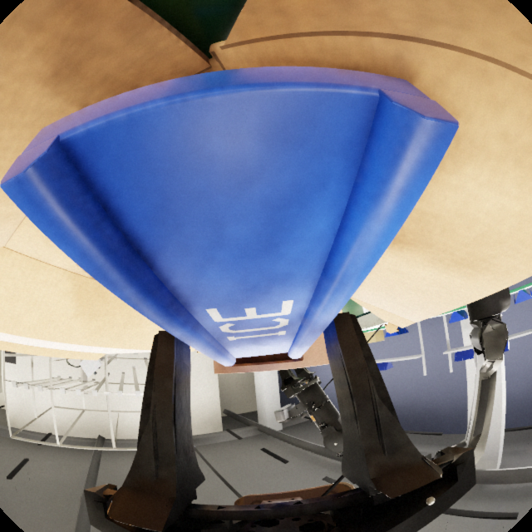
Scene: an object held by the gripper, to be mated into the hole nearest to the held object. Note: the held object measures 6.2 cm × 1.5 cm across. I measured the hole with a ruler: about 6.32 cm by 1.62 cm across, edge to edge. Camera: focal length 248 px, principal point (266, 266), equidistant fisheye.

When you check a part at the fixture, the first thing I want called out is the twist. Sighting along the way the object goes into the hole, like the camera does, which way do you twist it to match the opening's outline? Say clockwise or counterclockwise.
clockwise
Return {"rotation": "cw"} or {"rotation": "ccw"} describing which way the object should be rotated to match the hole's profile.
{"rotation": "cw"}
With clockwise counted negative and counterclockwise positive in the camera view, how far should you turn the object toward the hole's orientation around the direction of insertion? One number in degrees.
-2°
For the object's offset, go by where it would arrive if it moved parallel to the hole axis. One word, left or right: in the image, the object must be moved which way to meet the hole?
right
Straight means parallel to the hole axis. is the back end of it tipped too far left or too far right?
left
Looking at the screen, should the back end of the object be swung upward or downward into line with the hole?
downward
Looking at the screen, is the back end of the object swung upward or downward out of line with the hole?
upward
